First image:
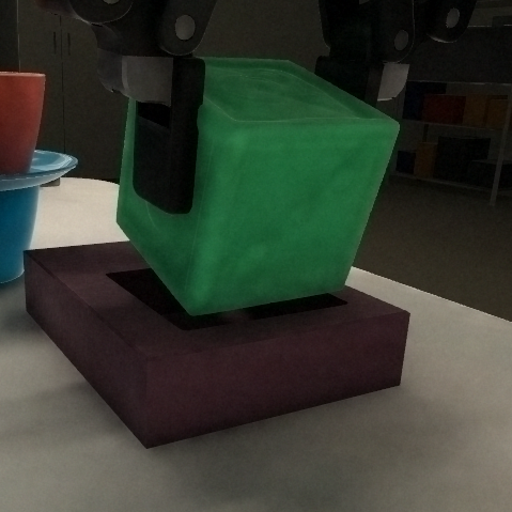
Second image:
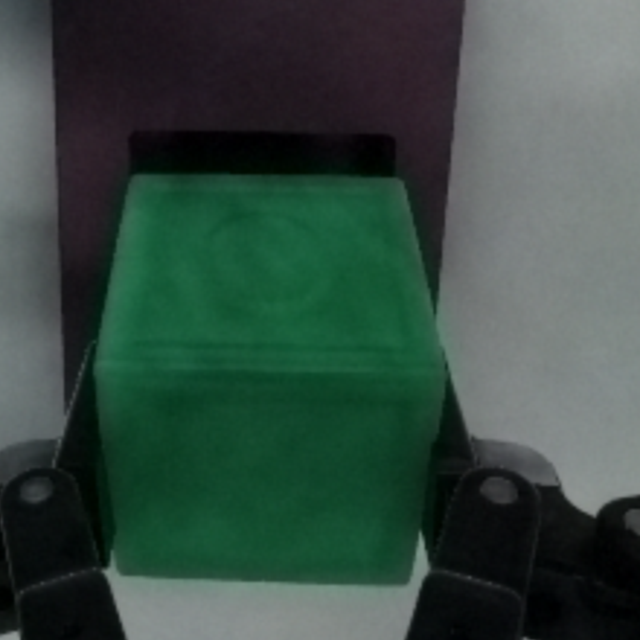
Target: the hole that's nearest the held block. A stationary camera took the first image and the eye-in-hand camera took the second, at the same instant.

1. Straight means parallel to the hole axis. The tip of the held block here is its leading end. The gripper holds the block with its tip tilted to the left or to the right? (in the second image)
The tip is tilted to the right.

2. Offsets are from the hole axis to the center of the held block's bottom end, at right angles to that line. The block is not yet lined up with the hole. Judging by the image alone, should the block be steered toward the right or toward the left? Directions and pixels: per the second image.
Toward the left

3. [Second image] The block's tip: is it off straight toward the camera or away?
Toward, by 17°.

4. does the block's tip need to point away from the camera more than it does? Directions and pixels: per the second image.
yes

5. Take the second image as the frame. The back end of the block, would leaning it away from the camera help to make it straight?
No
